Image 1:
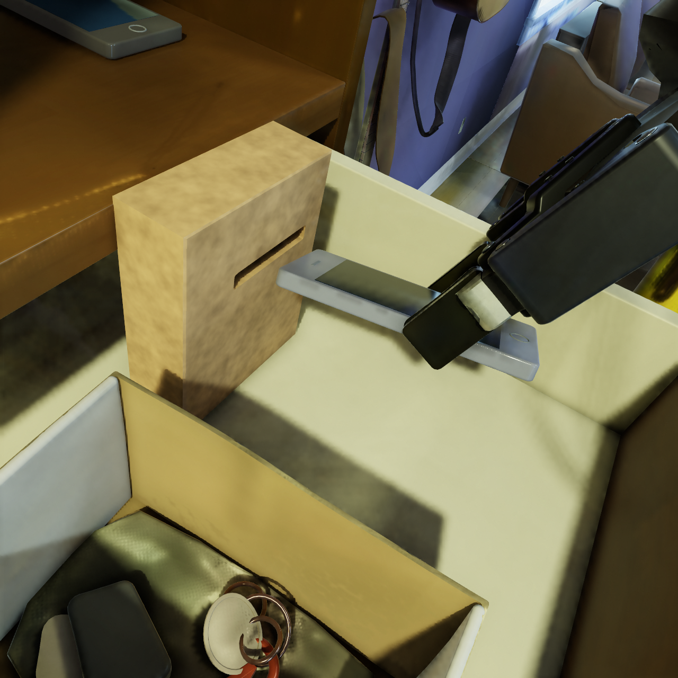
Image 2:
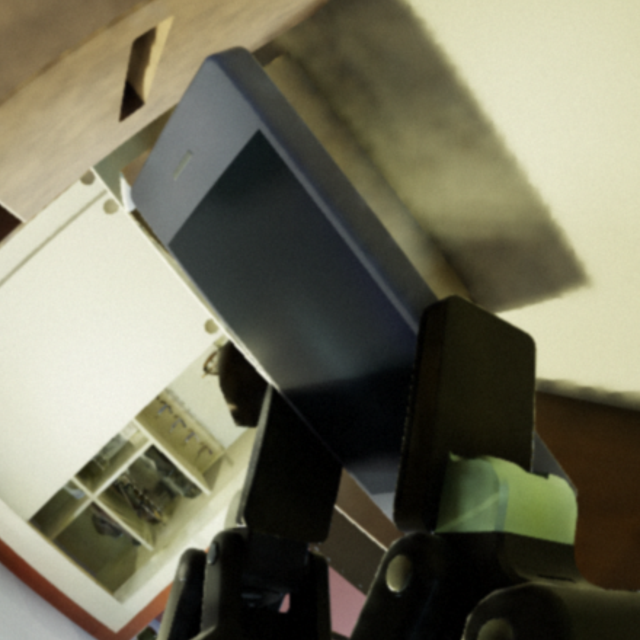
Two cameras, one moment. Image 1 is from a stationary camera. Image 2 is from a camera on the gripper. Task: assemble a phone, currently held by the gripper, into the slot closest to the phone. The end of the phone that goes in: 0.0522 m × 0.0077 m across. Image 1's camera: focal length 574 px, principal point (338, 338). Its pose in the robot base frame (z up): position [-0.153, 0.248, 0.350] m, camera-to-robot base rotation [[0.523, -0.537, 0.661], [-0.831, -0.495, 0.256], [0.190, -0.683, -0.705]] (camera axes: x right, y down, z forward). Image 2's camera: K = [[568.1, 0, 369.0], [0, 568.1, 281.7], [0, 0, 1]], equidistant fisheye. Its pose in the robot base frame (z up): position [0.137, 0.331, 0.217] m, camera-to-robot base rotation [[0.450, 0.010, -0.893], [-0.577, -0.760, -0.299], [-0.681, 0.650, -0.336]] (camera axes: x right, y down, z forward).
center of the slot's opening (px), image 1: (271, 255)
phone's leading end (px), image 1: (296, 264)
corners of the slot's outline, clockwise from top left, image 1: (234, 275), (305, 224), (303, 238), (233, 290)
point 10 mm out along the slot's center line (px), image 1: (289, 265)
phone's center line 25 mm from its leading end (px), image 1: (348, 283)
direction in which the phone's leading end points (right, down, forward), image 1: [-0.92, -0.36, 0.18]
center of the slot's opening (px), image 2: (140, 79)
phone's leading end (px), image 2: (172, 124)
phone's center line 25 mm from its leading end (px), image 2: (245, 222)
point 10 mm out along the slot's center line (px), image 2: (168, 116)
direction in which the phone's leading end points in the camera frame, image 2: [-0.60, -0.79, -0.13]
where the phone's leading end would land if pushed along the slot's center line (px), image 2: (137, 78)
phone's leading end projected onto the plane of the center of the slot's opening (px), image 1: (274, 251)

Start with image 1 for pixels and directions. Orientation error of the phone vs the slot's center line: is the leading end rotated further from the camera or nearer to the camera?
nearer

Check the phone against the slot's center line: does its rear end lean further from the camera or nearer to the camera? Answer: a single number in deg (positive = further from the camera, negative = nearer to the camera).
5

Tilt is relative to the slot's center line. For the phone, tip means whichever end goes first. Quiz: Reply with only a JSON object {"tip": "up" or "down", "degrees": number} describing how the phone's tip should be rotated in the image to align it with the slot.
{"tip": "up", "degrees": 9}

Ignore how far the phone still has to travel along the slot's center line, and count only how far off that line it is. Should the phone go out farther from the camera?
No

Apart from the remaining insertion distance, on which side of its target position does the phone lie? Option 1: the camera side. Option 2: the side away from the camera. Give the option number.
2

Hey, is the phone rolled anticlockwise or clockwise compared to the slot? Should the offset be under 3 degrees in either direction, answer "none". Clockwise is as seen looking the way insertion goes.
clockwise

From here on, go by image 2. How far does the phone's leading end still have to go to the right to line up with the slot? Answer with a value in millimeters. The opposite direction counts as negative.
0.4
